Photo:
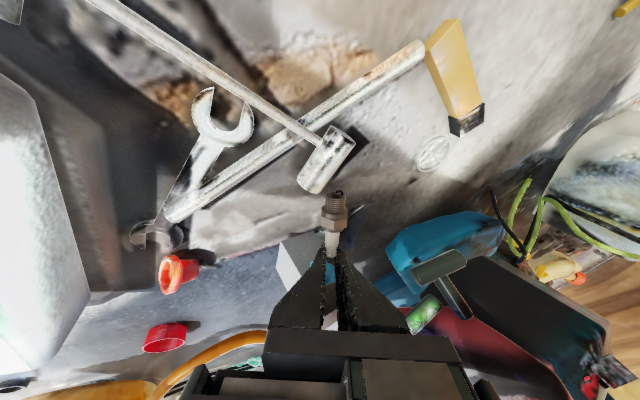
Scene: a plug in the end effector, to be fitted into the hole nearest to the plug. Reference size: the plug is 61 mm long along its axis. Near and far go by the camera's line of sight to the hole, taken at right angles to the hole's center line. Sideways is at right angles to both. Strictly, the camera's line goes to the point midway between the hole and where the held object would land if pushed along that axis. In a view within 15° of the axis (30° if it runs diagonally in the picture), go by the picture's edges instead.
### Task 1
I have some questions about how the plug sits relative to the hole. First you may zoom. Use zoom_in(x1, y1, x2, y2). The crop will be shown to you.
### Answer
zoom_in(270, 160, 440, 330)
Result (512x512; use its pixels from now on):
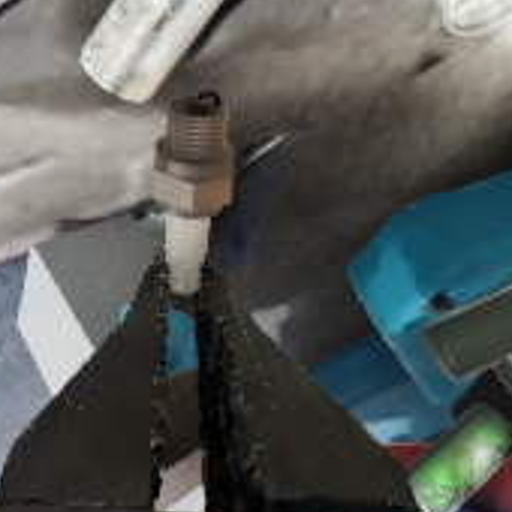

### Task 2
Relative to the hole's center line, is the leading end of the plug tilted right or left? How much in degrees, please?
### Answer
right, 15°

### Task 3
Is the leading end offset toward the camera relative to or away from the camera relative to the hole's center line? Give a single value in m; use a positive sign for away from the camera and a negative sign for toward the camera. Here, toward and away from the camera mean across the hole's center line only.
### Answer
-0.0043

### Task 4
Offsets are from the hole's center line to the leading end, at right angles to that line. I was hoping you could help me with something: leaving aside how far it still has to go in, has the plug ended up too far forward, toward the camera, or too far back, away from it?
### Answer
forward

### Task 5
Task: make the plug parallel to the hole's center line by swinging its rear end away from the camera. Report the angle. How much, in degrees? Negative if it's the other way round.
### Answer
-9
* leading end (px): (180, 304)
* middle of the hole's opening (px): (159, 336)
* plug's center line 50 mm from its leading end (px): (195, 134)
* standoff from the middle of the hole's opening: 0.0227 m
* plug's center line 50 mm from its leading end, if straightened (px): (241, 167)
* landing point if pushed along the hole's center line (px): (160, 351)
